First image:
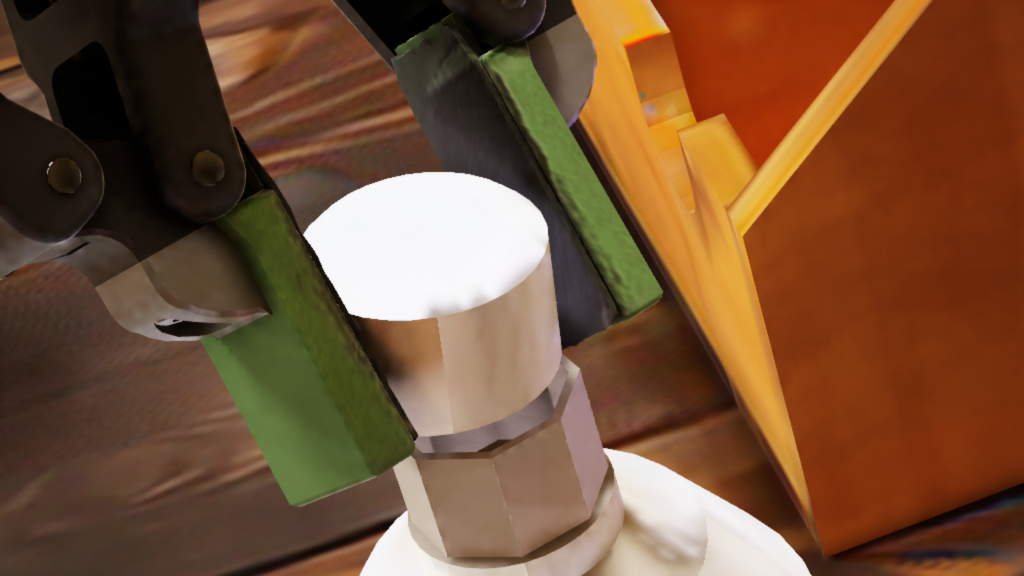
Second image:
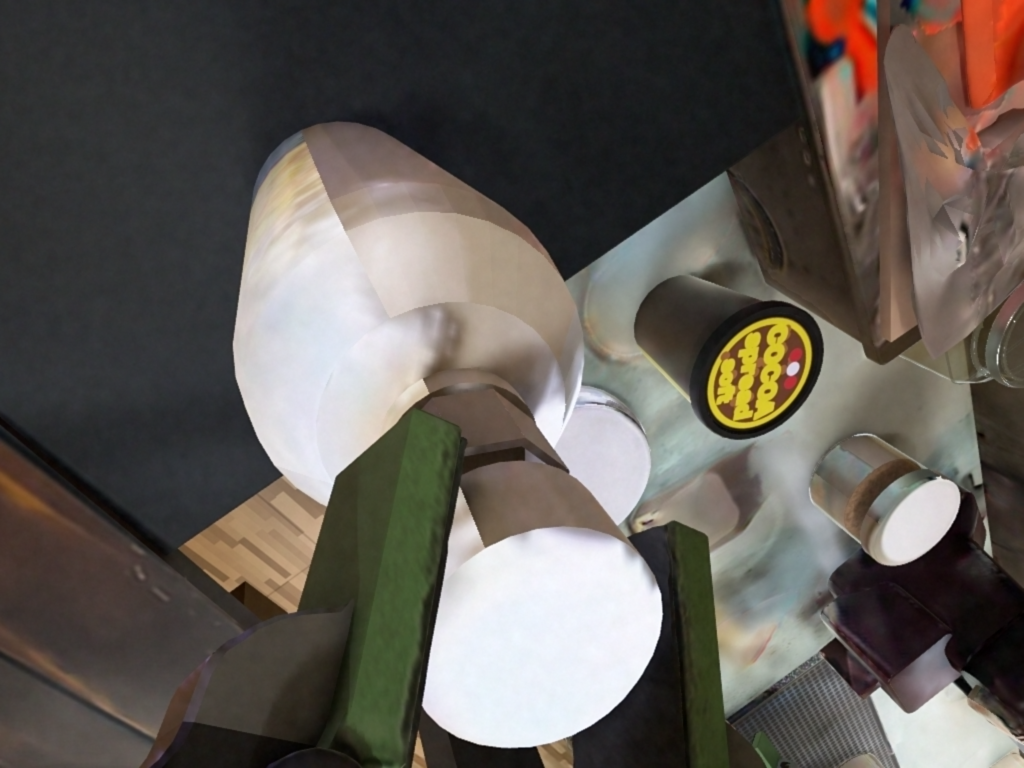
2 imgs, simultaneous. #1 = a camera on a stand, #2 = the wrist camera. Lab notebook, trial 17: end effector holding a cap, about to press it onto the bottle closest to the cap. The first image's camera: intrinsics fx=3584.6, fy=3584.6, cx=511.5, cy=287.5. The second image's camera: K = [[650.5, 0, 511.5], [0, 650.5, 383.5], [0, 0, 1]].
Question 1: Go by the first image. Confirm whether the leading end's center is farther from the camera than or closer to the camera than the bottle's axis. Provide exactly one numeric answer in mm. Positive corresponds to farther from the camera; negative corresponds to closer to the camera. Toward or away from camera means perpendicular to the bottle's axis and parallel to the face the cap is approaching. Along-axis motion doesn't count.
2

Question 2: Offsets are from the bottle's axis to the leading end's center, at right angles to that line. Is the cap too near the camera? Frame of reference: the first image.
No

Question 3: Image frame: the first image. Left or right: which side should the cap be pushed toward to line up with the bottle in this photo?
right

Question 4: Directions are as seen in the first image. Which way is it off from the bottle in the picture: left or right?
Left

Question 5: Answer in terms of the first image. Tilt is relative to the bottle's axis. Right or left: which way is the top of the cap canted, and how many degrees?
Right, 8.1 degrees

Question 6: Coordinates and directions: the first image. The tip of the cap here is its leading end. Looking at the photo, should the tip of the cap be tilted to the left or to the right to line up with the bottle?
To the right.

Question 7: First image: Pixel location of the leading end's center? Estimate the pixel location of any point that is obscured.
x=437, y=361

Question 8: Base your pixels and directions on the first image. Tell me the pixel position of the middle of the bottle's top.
x=479, y=395

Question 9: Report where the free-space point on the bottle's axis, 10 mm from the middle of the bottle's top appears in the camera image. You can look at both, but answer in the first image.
x=460, y=336

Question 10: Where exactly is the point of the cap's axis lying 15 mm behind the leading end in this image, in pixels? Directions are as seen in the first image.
x=424, y=267

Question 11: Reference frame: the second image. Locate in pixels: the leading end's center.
x=505, y=560

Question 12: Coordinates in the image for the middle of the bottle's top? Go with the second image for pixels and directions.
x=491, y=513

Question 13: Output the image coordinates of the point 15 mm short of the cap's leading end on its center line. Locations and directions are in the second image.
x=534, y=625

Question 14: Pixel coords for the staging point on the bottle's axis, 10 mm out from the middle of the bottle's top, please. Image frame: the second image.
x=512, y=555

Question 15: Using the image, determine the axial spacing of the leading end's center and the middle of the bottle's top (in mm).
6

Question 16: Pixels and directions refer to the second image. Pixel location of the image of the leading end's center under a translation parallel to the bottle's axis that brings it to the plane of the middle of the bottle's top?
x=493, y=534

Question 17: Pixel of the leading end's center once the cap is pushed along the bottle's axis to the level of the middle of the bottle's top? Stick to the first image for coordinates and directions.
x=449, y=397
